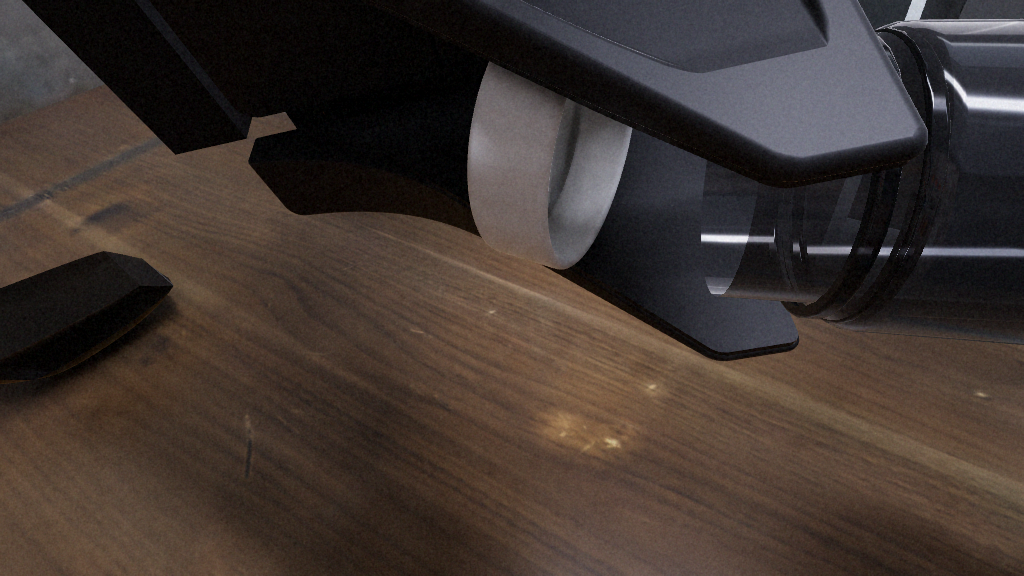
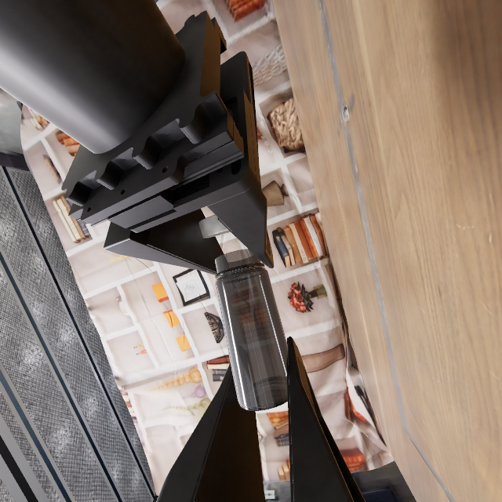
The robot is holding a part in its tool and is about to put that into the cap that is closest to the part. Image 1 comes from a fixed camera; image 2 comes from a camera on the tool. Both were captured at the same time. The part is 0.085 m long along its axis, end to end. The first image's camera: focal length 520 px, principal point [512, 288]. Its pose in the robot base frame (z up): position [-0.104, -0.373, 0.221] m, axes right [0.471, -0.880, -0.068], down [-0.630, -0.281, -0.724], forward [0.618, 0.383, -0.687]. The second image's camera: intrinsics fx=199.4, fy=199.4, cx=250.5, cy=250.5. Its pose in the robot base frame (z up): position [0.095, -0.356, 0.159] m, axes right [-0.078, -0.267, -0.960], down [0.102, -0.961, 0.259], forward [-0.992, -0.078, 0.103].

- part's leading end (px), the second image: [236, 256]
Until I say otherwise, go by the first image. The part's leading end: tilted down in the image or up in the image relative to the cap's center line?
down
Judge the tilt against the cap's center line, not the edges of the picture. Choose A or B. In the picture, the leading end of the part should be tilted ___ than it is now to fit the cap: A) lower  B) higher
B
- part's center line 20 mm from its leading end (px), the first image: [897, 186]
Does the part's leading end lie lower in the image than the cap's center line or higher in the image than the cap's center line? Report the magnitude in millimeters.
0.3 mm lower
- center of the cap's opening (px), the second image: [229, 231]
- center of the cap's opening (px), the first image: [597, 150]
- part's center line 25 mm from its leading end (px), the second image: [245, 292]
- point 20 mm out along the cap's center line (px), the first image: [744, 180]
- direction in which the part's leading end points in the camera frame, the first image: [-0.98, -0.07, 0.16]
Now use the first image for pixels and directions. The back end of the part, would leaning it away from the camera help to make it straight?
No
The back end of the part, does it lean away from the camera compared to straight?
Yes
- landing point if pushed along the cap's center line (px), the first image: [595, 152]
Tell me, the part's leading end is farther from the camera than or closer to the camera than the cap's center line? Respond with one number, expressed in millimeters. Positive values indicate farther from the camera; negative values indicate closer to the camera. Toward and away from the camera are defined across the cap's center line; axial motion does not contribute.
-0.6
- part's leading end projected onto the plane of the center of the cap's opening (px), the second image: [229, 231]
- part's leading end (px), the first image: [725, 179]
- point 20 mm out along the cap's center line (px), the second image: [237, 259]
